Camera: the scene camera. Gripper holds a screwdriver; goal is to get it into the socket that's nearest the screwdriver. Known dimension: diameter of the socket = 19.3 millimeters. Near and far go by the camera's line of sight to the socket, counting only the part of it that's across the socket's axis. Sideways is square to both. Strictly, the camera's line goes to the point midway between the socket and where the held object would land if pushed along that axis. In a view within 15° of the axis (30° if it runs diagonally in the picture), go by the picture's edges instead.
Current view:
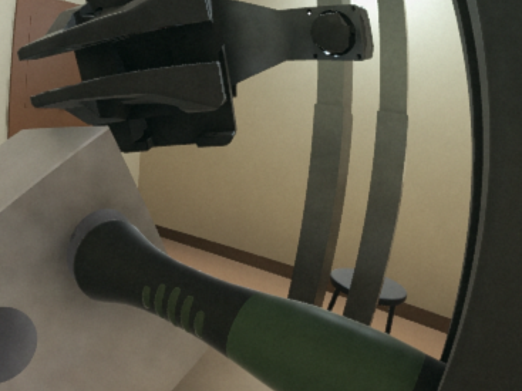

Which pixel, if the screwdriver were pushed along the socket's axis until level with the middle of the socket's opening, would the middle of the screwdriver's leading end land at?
[92, 252]

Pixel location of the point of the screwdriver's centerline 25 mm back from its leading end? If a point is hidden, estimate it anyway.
[189, 299]

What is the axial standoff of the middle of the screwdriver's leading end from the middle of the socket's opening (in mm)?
4.4

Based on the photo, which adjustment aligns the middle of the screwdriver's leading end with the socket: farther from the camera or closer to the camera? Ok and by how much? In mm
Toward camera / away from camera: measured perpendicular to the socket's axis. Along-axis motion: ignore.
2.5 mm farther

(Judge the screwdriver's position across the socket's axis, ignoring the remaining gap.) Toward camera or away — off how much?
2.5 mm toward the camera.

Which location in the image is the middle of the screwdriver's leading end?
[103, 257]

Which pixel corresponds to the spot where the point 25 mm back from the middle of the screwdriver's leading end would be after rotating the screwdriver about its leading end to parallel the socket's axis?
[189, 298]

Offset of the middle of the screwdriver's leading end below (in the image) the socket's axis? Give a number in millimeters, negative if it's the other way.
1.6

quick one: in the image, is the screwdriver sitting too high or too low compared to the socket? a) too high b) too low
b
